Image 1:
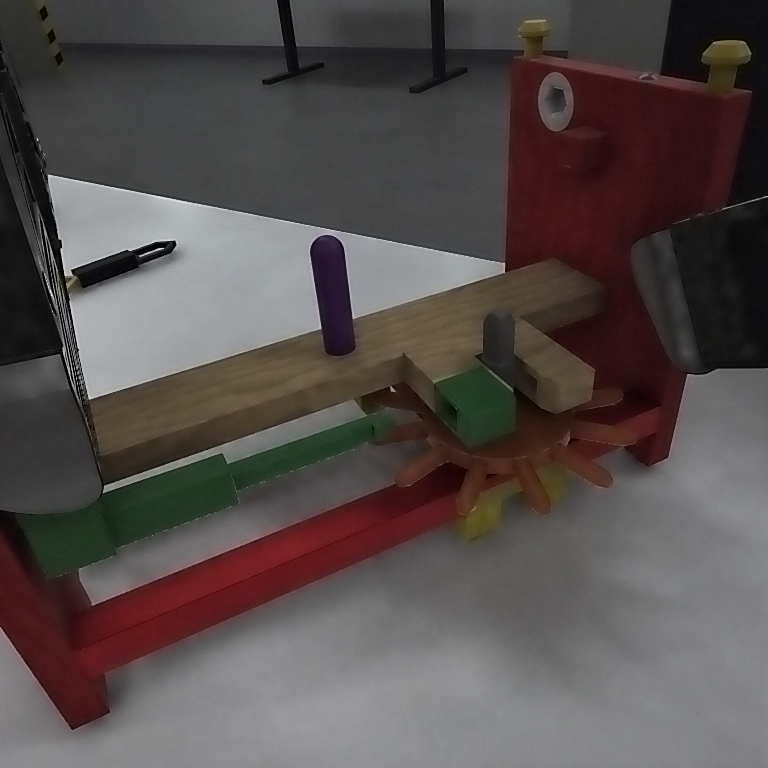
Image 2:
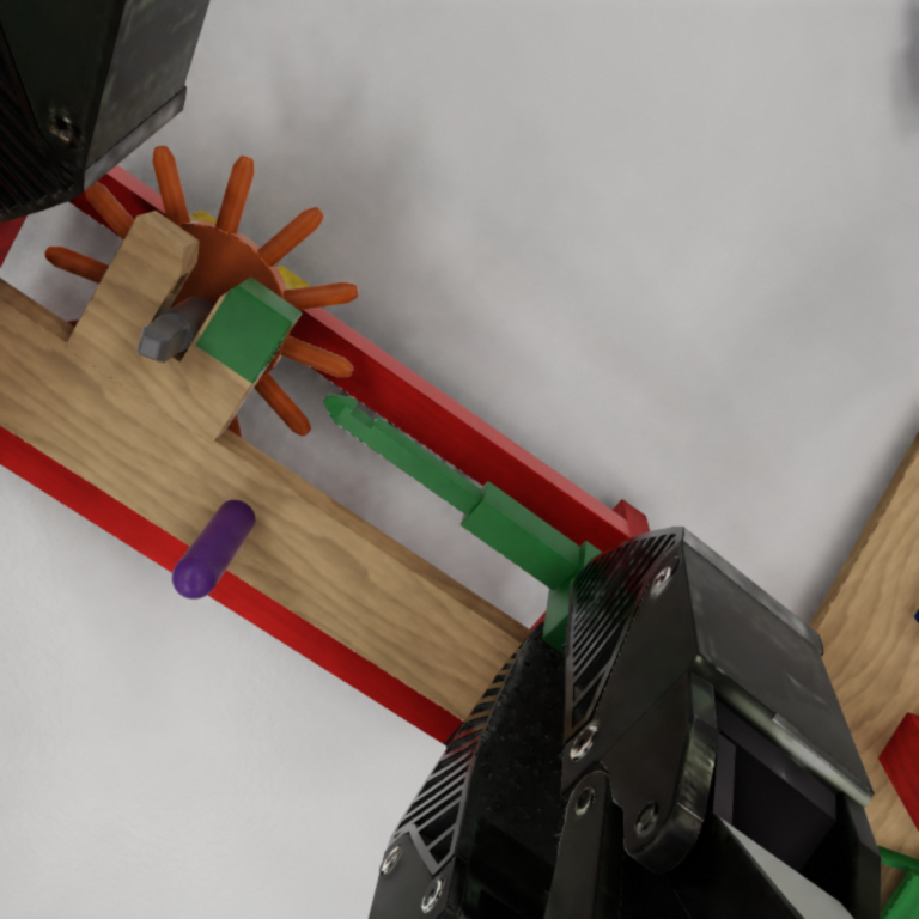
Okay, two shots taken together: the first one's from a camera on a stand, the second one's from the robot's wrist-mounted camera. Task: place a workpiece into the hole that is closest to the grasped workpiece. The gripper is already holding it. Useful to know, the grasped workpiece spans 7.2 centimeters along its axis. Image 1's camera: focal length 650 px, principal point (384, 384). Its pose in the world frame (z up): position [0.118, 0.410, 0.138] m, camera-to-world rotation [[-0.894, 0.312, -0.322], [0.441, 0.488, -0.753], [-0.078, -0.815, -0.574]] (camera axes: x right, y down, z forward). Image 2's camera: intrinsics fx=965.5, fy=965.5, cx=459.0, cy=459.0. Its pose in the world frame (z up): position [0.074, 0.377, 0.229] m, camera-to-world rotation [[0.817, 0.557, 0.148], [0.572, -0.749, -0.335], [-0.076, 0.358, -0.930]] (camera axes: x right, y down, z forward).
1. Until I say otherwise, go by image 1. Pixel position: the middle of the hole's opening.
(448, 412)
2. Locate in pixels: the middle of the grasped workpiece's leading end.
(393, 420)
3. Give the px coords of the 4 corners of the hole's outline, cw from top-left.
(441, 396), (455, 411), (456, 429), (442, 414)
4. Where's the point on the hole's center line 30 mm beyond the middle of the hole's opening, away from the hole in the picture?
(326, 461)
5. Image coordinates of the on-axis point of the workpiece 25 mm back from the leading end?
(284, 459)
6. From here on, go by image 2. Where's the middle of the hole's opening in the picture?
(274, 352)
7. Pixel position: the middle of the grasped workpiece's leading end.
(326, 397)
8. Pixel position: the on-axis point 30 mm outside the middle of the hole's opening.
(400, 436)
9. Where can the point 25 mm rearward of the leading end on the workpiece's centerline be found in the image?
(429, 470)
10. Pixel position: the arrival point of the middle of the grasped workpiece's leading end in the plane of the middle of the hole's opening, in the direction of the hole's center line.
(268, 359)
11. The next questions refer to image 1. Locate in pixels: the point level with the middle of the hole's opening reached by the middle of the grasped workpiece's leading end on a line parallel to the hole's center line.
(446, 400)
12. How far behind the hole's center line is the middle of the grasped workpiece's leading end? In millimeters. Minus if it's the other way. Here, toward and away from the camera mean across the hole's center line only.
-1.4
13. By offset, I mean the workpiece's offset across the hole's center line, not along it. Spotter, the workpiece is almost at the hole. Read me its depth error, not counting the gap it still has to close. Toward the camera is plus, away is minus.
+1.4 mm
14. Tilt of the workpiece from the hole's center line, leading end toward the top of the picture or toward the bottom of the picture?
down
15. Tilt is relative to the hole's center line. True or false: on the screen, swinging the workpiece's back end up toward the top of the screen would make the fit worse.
True
